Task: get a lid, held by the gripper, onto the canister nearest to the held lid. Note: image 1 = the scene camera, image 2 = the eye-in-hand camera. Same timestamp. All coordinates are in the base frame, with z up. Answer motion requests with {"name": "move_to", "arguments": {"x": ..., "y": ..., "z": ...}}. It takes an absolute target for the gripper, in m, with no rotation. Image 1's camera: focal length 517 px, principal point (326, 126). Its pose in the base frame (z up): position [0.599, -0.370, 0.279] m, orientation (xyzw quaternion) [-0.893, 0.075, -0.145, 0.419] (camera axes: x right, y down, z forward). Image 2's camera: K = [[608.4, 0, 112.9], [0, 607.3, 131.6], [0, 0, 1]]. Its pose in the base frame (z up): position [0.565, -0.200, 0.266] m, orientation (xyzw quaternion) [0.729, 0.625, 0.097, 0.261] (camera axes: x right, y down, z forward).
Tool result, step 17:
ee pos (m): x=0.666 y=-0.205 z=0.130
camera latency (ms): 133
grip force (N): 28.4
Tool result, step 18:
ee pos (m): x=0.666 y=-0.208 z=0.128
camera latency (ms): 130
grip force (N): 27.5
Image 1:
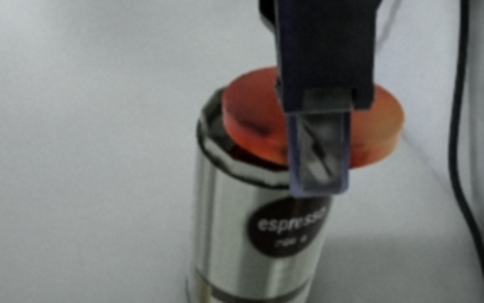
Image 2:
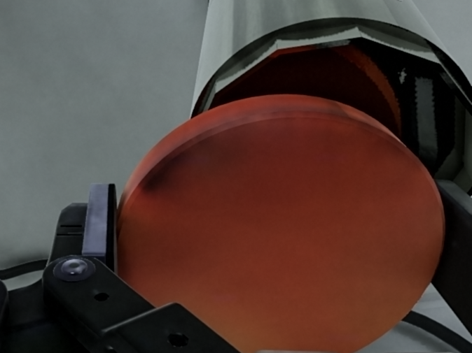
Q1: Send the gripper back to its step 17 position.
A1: {"name": "move_to", "arguments": {"x": 0.666, "y": -0.205, "z": 0.130}}

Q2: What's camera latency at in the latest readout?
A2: 130 ms

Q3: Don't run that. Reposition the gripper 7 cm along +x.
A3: {"name": "move_to", "arguments": {"x": 0.736, "y": -0.208, "z": 0.128}}
